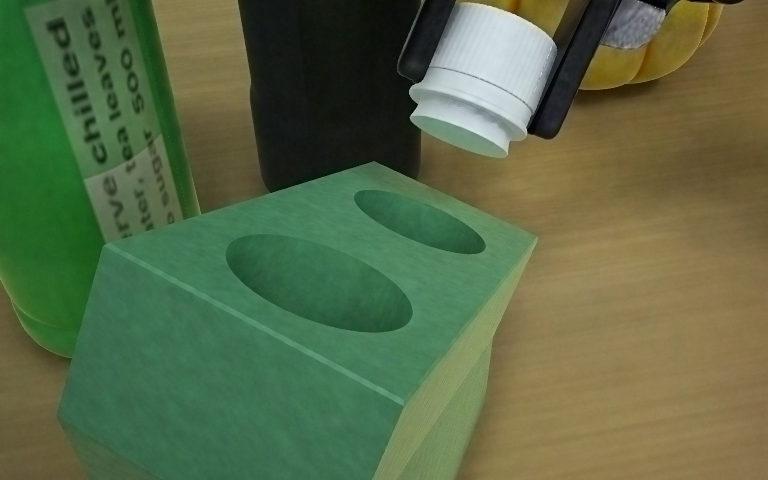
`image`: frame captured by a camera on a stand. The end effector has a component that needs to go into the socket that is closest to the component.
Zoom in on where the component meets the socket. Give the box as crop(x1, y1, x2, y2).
crop(230, 0, 610, 380)
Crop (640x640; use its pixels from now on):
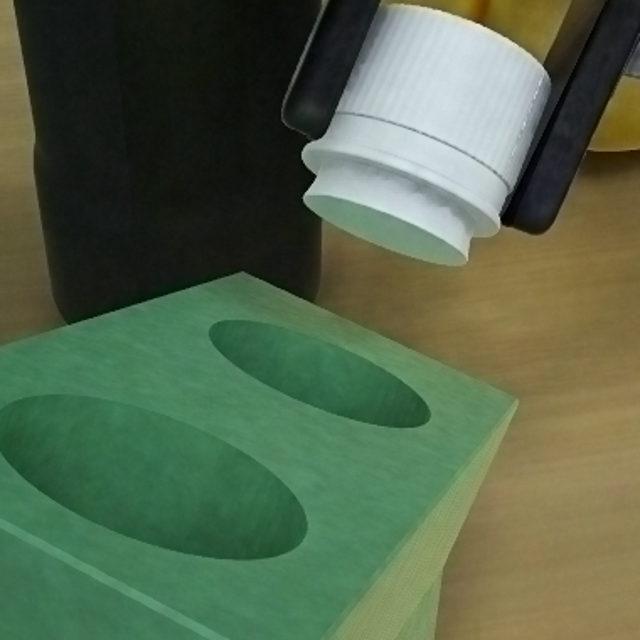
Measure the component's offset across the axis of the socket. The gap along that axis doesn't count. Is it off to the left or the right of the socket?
right
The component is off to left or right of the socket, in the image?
Right
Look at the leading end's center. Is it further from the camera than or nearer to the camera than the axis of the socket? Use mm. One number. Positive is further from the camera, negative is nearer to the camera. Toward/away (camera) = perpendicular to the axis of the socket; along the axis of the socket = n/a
+11.7
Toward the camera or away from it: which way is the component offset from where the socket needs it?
Away
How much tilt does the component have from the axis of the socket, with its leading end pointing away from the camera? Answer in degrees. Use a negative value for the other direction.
-20
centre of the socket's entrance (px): (320, 371)
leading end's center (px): (383, 231)
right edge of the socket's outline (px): (430, 416)
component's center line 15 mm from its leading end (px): (422, 136)
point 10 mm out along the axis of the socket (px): (346, 307)
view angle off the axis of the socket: 74°
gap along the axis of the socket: 19.9 mm
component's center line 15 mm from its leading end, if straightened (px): (423, 134)
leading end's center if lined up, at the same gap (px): (372, 242)
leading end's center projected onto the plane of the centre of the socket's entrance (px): (333, 353)
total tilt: 20°
